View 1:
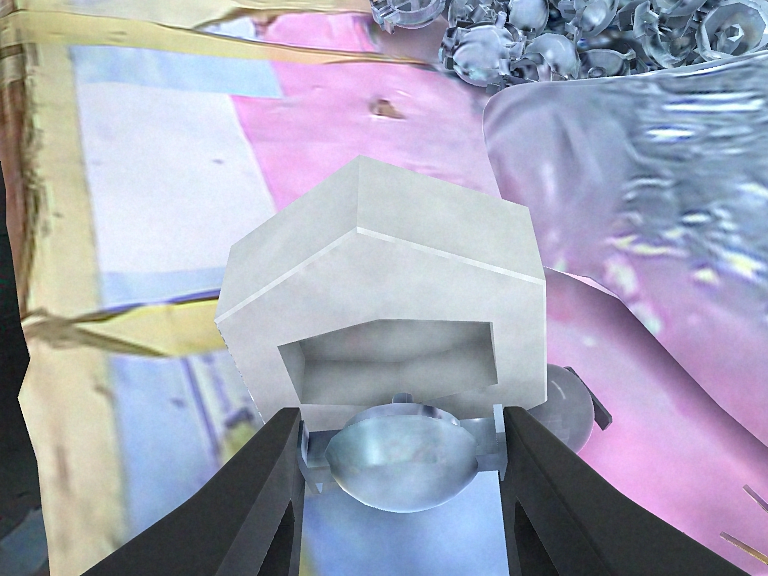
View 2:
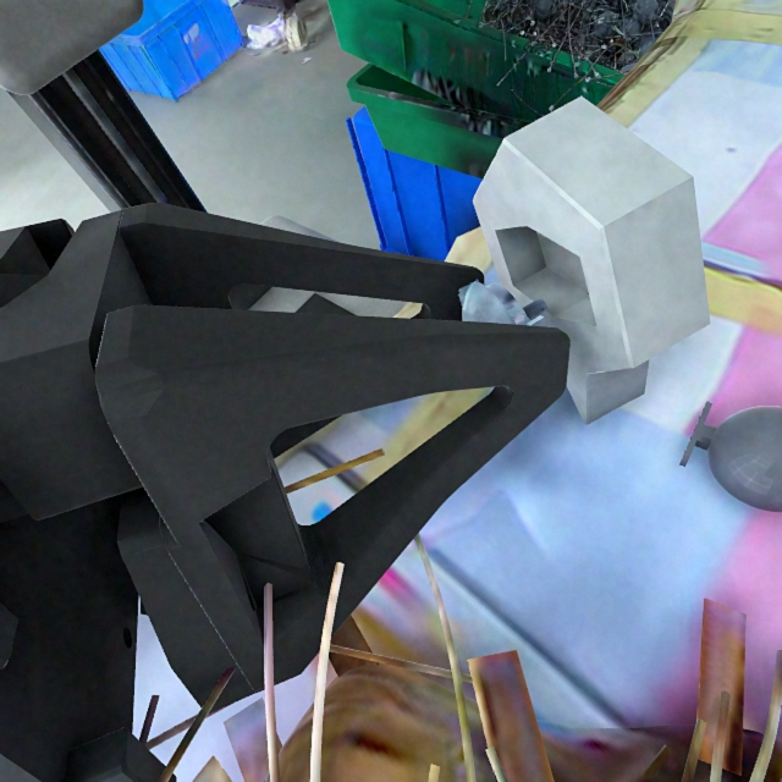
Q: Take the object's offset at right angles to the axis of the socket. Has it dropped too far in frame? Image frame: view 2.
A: Yes
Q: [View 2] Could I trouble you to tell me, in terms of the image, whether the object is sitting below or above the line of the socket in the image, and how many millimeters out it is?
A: Below, 6.2 mm
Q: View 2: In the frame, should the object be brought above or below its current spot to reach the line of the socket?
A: Above
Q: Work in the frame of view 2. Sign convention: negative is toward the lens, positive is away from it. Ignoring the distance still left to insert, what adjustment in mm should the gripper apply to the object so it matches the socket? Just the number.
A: -2.2
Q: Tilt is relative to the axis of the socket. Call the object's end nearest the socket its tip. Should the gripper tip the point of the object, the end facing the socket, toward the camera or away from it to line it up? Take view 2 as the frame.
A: Away from it
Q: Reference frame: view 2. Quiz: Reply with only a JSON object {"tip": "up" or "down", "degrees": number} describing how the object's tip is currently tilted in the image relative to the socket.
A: {"tip": "up", "degrees": 2}
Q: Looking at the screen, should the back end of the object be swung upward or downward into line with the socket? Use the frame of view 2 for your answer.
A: upward
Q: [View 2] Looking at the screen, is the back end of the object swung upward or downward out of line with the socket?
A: downward
